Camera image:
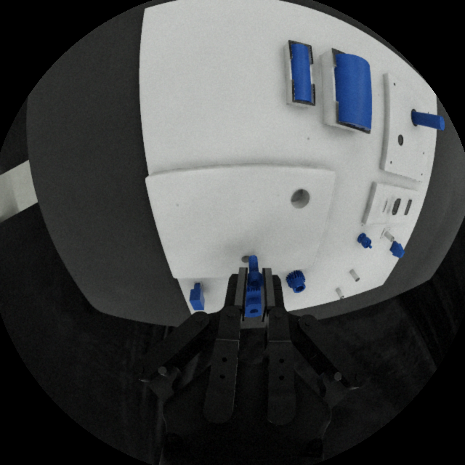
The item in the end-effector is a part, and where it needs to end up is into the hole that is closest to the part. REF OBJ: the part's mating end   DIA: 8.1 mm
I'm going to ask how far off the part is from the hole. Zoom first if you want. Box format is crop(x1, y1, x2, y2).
crop(200, 220, 300, 320)
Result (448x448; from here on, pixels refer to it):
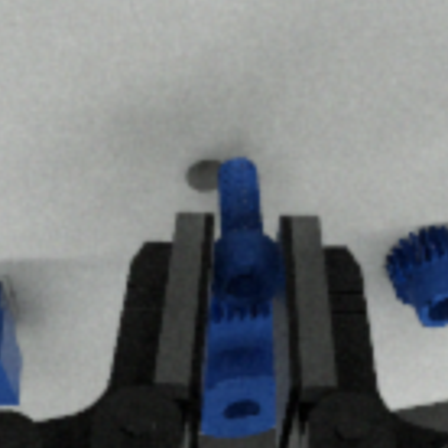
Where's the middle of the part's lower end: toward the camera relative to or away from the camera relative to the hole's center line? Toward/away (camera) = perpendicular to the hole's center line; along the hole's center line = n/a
Toward
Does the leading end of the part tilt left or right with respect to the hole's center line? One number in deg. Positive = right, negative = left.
6
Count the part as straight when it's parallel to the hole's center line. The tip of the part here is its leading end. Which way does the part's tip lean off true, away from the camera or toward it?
Toward
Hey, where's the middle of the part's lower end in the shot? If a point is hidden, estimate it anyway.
(237, 171)
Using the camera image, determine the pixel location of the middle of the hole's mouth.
(207, 176)
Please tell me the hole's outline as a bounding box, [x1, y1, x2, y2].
[186, 159, 228, 192]
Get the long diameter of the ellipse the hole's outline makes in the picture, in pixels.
43 px
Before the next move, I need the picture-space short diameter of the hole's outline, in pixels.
32 px
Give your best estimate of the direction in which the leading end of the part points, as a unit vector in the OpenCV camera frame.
[0.04, -0.60, 0.80]
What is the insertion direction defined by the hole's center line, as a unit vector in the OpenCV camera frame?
[-0.06, -0.53, 0.84]
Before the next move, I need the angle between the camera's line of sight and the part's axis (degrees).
45°
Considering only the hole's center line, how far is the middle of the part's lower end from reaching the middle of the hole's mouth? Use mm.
4 mm
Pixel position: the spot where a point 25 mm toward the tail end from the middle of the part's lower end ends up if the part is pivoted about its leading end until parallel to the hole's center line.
(258, 264)
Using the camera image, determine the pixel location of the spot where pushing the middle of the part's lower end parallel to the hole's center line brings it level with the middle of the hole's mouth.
(234, 159)
